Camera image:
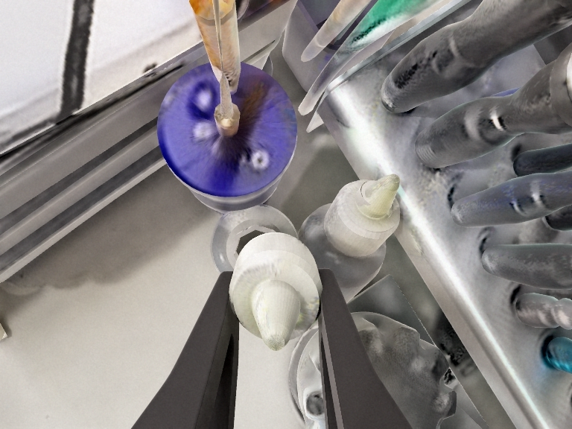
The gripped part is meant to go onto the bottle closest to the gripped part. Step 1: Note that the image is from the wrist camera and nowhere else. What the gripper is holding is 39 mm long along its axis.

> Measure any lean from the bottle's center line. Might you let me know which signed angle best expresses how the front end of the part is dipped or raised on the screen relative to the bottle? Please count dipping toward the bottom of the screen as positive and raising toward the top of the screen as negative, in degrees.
-12°

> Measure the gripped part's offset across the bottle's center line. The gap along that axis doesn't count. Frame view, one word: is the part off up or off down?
down

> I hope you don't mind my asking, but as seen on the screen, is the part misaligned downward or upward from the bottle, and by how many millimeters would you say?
Downward, 3.3 mm

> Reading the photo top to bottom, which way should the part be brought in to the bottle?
Toward the top

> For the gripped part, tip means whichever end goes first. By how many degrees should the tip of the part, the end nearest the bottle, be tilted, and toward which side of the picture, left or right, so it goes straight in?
4° to the left

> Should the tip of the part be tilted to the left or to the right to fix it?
The tip should be tilted to the left.

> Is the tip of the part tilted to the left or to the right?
The tip is tilted to the right.

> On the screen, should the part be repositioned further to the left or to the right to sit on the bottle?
It should be repositioned further to the left.

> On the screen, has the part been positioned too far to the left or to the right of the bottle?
It has been positioned too far to the right.

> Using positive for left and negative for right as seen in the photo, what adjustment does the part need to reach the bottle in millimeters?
+5.1 mm
